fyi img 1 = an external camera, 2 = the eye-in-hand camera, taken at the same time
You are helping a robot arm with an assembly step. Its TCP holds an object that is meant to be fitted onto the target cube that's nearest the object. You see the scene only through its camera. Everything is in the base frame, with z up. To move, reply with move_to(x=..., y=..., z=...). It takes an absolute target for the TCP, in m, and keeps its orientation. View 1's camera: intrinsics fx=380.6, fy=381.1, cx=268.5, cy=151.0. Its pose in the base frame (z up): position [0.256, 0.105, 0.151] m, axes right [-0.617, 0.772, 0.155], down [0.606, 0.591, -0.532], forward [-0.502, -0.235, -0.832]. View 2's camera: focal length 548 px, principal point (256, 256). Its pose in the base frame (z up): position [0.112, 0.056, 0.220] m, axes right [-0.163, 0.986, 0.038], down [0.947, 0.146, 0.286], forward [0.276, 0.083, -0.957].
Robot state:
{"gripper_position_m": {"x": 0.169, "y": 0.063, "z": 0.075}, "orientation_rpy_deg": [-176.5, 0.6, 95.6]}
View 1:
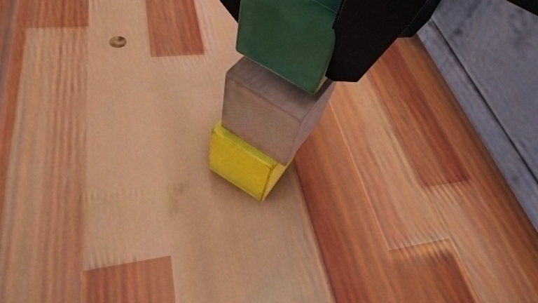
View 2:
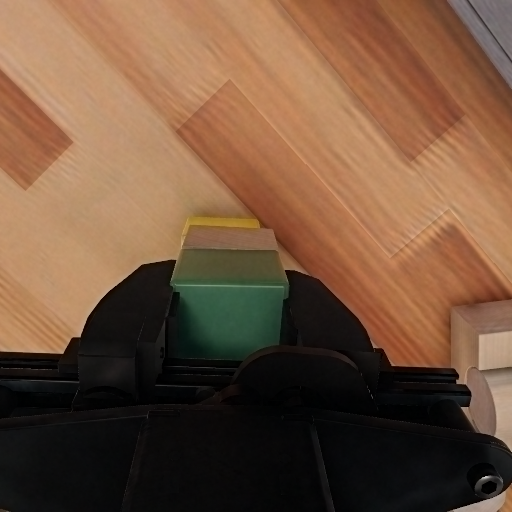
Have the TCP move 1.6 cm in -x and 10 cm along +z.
move_to(x=0.153, y=0.063, z=0.175)
